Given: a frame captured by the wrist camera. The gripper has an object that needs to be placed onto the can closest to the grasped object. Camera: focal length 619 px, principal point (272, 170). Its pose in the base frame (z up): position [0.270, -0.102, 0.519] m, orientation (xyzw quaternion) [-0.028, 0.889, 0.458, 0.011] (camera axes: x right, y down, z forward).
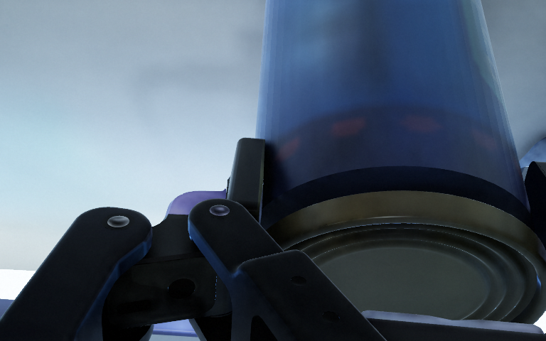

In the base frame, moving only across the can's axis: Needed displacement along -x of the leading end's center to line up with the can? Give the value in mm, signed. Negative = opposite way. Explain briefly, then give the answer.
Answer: Move right ≈ -0.4 mm, along [-0.98, -0.22, 0.00]
Move to the far side ≈ -0.3 mm, along [-0.22, 0.98, 0.00]
x: -0.4 × -0.98 + -0.3 × -0.22 = 0.5 mm
=> -0.5
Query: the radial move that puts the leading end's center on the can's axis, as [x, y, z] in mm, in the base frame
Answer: [0.5, -0.2, 0.0]
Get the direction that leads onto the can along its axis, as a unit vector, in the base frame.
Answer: [0.00, 0.00, -1.00]
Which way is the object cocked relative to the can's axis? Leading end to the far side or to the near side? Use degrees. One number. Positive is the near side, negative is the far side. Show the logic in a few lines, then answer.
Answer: If it were straight, the object would be seen about 65° from end-on
It's seen about 60° from end-on
Its back end leans 65 - 60 = 5° to the near side, so its leading end points to the far side
=> -5
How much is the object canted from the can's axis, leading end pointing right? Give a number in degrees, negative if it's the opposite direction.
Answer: 0
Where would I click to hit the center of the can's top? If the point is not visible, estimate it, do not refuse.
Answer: (386, 249)
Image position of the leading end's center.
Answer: (389, 280)
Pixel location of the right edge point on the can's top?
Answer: (533, 242)
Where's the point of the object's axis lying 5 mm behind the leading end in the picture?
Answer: (391, 298)
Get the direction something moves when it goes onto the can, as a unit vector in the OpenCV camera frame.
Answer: [0.04, -0.81, 0.58]
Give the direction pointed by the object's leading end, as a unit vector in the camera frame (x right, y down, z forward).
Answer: [0.06, -0.77, 0.64]
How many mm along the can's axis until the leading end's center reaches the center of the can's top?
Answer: 8.6 mm
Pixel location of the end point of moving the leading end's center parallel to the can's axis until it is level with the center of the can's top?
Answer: (387, 250)
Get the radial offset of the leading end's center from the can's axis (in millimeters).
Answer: 0.5 mm
